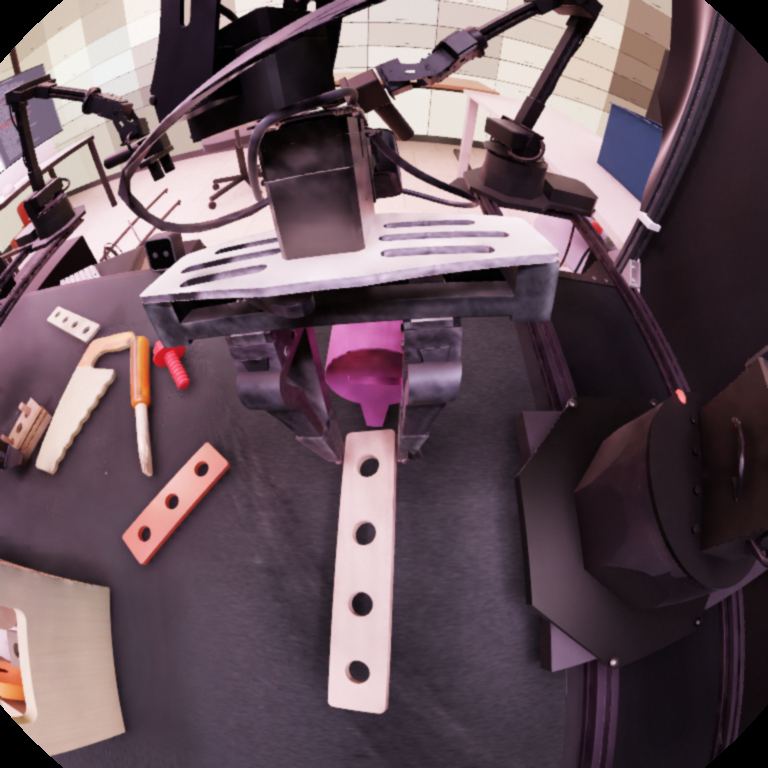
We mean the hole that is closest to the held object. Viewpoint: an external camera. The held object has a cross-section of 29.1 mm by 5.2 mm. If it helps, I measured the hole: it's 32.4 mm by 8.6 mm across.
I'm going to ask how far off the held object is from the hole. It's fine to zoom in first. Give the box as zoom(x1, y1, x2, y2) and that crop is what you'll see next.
zoom(160, 310, 490, 640)
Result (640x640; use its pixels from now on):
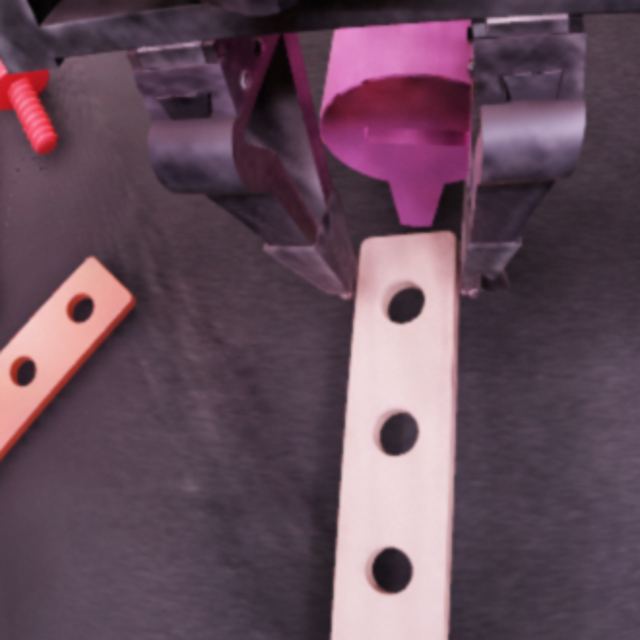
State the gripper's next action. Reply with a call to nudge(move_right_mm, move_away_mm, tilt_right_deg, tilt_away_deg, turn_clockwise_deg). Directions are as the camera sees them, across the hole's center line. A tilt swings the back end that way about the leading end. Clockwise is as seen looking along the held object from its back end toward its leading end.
nudge(0.2, -1.1, 0, 0, 18)
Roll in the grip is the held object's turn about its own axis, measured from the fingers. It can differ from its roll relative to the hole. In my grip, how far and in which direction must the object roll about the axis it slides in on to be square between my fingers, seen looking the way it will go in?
11° clockwise
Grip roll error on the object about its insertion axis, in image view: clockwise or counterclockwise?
counterclockwise
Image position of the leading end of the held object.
(410, 237)
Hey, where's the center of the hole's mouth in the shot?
(416, 137)
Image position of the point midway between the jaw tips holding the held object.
(409, 280)
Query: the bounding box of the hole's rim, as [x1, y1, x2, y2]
[364, 127, 468, 146]
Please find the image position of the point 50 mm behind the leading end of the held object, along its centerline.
(400, 406)
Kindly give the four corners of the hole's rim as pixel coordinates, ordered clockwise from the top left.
(364, 127), (468, 131), (466, 146), (366, 142)
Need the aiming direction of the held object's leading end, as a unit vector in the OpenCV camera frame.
[0.04, -0.83, 0.56]
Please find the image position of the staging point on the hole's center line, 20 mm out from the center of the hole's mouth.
(413, 192)
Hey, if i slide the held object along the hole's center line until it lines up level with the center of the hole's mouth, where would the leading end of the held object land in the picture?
(415, 138)
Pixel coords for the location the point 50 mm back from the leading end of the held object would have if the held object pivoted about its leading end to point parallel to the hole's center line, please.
(401, 407)
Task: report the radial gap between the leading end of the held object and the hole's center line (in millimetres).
1.1 mm
